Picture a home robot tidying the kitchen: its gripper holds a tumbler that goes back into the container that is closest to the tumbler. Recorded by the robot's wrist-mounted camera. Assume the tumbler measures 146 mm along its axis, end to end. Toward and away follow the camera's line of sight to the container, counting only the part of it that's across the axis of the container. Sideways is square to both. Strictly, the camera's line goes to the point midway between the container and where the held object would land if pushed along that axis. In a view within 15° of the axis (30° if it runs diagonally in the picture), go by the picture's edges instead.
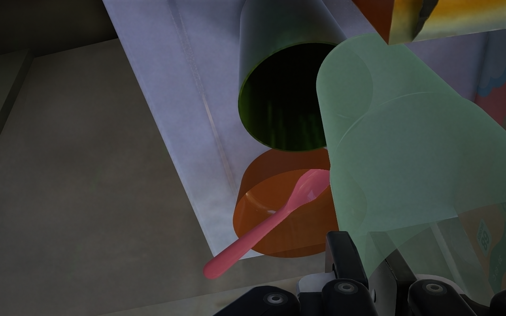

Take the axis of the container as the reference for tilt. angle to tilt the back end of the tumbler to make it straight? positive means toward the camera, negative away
-7°
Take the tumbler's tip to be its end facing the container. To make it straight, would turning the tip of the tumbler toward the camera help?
Yes
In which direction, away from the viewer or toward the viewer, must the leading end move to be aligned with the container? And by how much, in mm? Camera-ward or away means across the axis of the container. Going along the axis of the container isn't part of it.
away, 4.4 mm
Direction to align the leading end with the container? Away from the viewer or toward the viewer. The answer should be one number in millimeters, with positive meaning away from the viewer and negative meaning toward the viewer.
4.4
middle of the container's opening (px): [305, 101]
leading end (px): [364, 78]
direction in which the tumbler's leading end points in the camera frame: [-0.07, -0.59, 0.81]
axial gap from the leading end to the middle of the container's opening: 4.6 mm
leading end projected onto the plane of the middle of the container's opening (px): [361, 73]
